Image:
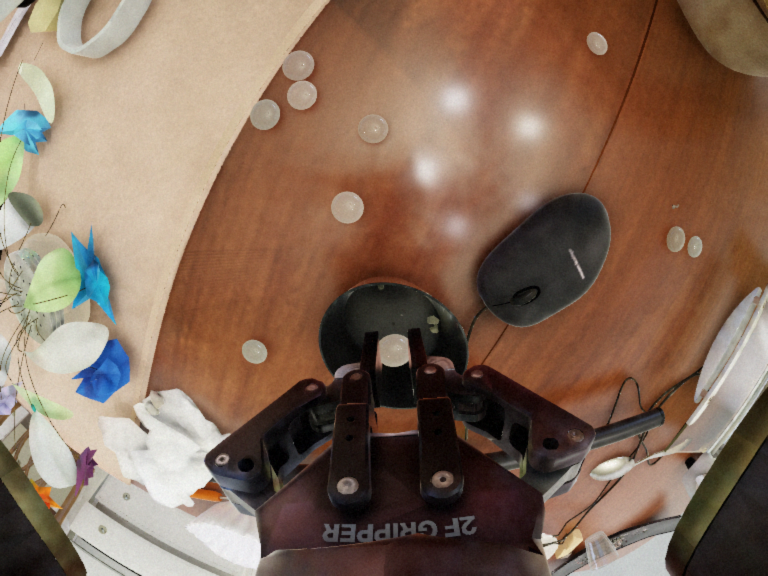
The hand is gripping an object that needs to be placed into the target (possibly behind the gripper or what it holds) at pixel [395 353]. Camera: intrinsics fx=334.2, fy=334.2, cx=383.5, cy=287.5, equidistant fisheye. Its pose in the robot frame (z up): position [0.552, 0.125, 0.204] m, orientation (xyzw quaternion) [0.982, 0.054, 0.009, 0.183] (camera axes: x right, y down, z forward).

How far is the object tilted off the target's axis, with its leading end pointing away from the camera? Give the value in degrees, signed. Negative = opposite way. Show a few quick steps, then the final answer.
If it were straight, the object would be seen about 31° from end-on
It's seen about 37° from end-on
Its back end leans 37 - 31 = 6° away from the camera, so its leading end points towards the camera
Answer: -6

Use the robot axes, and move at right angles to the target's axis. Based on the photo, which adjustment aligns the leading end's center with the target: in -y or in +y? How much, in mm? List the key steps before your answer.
Move right ≈ 0.4 mm, along [0.99, 0.17, 0.00]
Move away from the camera ≈ 10.0 mm, along [0.17, -0.99, 0.00]
y: 0.4 × 0.17 + 10.0 × -0.99 = -9.8 mm
Answer: -y, 9.8 mm

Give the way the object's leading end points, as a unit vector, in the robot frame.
[-0.02, 0.10, -0.99]

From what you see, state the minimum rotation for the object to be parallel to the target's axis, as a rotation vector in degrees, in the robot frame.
[-6, -1, 0]

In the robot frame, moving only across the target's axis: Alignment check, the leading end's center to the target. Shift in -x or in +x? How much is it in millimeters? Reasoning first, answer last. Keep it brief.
Move right ≈ 0.4 mm, along [0.99, 0.17, 0.00]
Move away from the camera ≈ 10.0 mm, along [0.17, -0.99, 0.00]
x: 0.4 × 0.99 + 10.0 × 0.17 = 2.1 mm
Answer: +x, 2.1 mm

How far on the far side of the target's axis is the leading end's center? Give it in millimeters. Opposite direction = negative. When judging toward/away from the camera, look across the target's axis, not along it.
-10.0

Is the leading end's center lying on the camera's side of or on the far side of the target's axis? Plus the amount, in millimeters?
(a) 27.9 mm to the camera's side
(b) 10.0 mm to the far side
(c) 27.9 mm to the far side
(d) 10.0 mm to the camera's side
d

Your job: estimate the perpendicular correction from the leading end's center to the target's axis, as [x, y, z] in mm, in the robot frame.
[2.0, -9.8, 0.0]
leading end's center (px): (394, 346)
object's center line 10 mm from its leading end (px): (394, 357)
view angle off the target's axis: 32°
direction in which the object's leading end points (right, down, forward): [-0.01, -0.45, 0.89]
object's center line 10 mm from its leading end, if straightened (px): (394, 356)
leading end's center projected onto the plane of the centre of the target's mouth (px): (393, 338)
